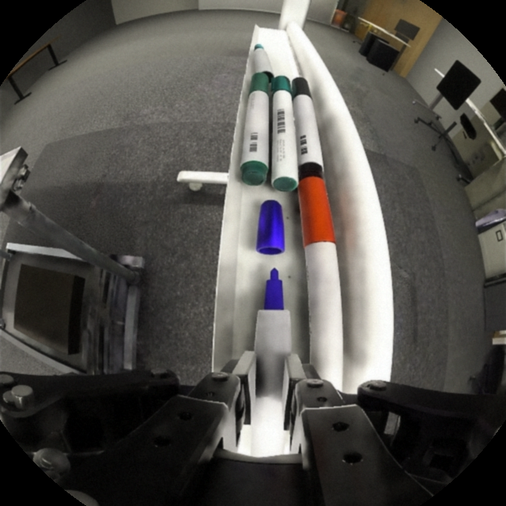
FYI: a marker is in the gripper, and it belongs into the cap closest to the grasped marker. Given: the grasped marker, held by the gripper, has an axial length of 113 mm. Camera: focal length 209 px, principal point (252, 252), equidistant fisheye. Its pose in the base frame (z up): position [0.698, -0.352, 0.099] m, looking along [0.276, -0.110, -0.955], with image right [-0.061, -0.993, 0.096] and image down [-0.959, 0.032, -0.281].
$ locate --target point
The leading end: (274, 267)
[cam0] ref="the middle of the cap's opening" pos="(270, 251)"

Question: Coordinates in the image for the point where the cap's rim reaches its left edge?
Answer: (259, 250)
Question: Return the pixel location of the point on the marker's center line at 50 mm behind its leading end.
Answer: (272, 366)
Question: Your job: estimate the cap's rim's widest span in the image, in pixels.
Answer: 23 px
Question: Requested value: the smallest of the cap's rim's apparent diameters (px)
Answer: 7 px
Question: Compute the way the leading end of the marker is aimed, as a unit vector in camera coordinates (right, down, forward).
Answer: [0.03, -0.95, 0.32]
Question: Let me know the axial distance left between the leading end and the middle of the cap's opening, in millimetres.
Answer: 8.6 mm
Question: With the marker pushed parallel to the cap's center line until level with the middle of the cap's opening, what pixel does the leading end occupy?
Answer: (274, 251)
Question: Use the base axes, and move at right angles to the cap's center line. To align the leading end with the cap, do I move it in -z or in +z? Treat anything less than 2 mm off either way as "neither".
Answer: neither
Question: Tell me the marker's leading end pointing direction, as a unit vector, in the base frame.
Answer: [0.99, -0.10, -0.04]
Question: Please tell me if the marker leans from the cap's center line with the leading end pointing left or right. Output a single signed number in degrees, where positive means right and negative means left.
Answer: -1
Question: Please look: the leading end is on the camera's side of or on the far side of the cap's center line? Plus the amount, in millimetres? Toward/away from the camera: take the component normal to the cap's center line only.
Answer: far side, 0.4 mm
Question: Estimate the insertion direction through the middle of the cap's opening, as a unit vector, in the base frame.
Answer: [0.99, -0.11, 0.00]
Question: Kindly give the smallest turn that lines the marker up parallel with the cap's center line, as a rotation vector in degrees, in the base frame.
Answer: [0, -2, 0]
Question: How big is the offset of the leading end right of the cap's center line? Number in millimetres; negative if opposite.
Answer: +2.3
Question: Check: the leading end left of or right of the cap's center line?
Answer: right
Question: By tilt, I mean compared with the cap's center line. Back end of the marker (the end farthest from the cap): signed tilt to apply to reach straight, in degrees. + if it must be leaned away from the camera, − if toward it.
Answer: 2°
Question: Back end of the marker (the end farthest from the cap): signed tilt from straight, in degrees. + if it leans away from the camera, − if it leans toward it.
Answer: -2°
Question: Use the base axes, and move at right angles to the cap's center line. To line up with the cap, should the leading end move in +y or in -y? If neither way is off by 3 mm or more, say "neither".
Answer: neither
